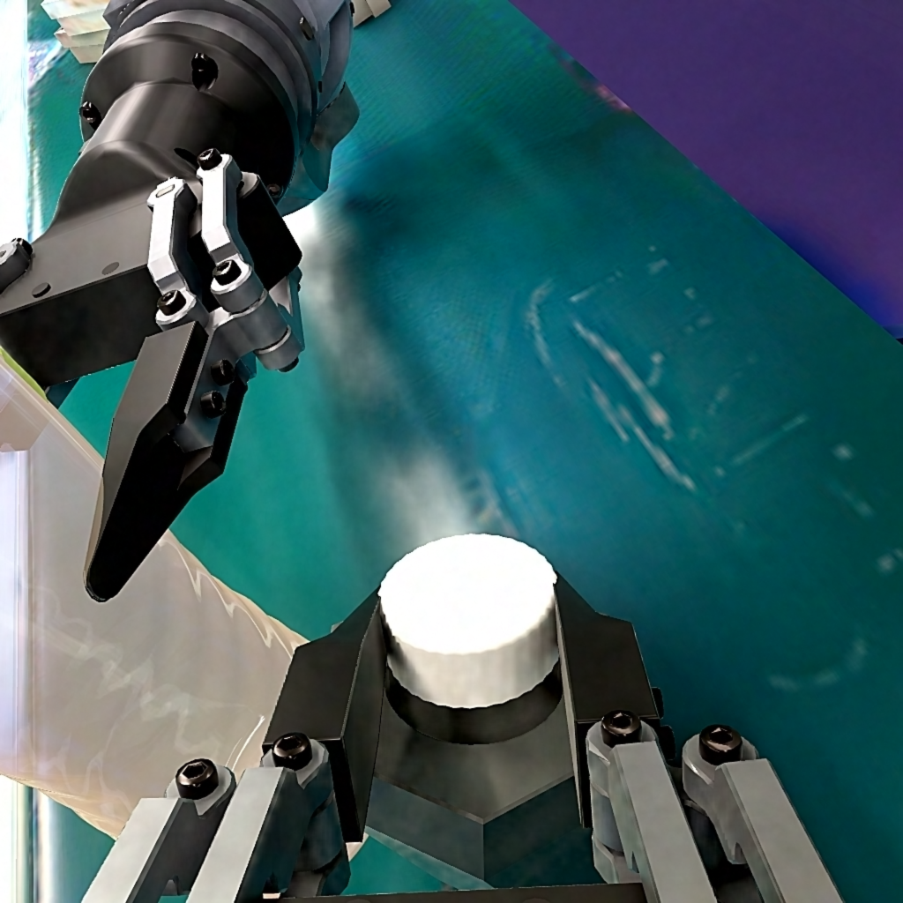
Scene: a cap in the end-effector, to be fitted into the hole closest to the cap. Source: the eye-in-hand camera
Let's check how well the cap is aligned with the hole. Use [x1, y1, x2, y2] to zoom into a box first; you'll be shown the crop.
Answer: [370, 570, 690, 890]
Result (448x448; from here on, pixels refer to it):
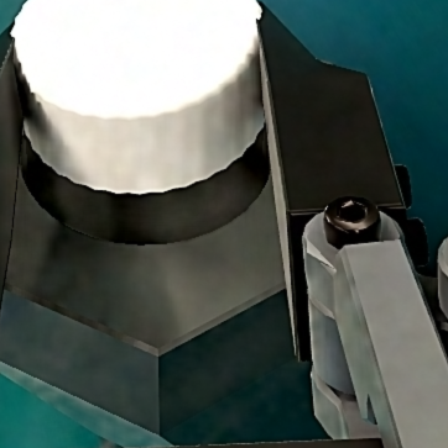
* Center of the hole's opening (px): [145, 147]
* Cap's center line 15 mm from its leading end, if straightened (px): [143, 21]
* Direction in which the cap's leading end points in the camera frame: [0.11, 0.85, 0.51]
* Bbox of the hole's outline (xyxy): [19, 66, 273, 245]
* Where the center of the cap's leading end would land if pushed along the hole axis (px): [146, 156]
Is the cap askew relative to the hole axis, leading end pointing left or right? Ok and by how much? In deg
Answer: Right, 4.7°
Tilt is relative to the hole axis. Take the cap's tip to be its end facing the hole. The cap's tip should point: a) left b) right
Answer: a
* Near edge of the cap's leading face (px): [147, 194]
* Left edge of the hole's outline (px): [19, 149]
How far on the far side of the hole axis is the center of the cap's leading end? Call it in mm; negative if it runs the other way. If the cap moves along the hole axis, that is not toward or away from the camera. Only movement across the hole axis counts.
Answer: -1.9
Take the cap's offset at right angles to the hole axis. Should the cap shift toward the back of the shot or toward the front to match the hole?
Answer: Toward the back
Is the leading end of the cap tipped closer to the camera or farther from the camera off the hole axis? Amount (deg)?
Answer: Farther, 1.7°
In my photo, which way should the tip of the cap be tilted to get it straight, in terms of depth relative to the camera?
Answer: Toward the camera
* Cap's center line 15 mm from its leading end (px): [135, 23]
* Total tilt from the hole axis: 5.0°
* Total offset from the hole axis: 1.9 mm
